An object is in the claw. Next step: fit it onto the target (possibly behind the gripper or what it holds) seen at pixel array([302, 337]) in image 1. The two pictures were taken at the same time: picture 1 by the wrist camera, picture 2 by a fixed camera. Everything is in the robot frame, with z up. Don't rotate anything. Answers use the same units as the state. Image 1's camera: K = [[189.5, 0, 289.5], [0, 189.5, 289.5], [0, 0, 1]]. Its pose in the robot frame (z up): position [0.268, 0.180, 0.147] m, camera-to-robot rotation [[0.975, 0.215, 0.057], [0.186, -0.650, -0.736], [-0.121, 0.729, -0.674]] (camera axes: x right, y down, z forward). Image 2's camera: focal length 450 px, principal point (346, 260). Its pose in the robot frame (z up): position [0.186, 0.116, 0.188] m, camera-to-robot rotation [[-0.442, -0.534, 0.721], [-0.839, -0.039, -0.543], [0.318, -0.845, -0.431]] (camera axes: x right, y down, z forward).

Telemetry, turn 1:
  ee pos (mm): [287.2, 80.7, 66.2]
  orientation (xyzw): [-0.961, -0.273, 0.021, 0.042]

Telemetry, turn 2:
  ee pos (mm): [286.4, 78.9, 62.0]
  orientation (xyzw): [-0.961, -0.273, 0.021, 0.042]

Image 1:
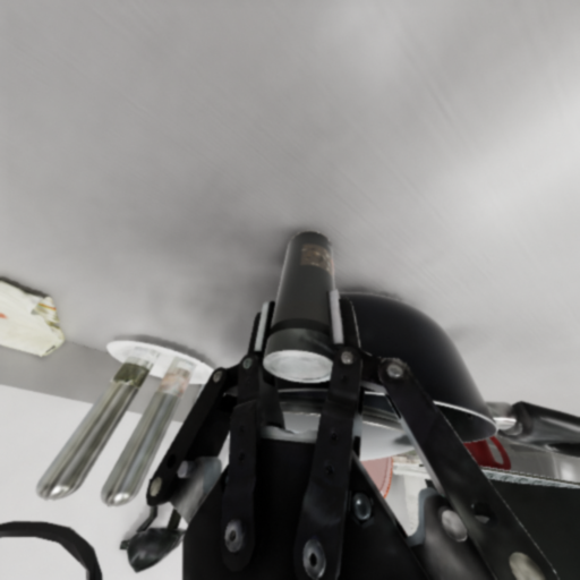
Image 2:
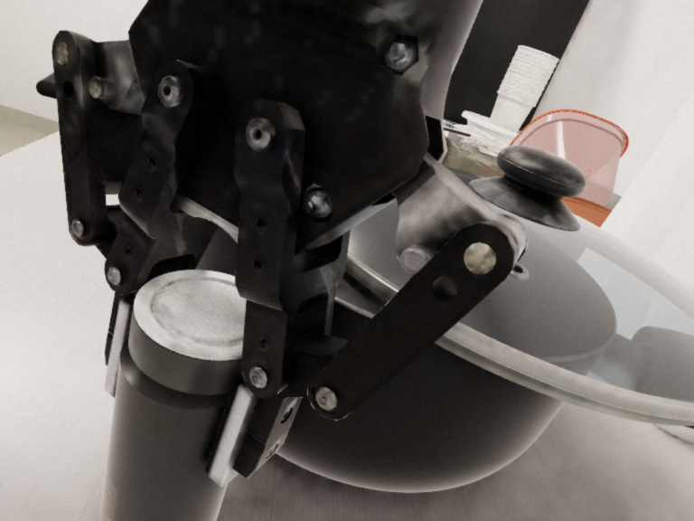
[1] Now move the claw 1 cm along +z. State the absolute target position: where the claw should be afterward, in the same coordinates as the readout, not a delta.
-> [286.4, 78.9, 72.0]
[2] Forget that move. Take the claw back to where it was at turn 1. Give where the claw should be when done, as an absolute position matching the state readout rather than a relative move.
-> [287.2, 80.7, 66.2]
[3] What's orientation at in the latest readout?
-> [-0.961, -0.273, 0.021, 0.042]
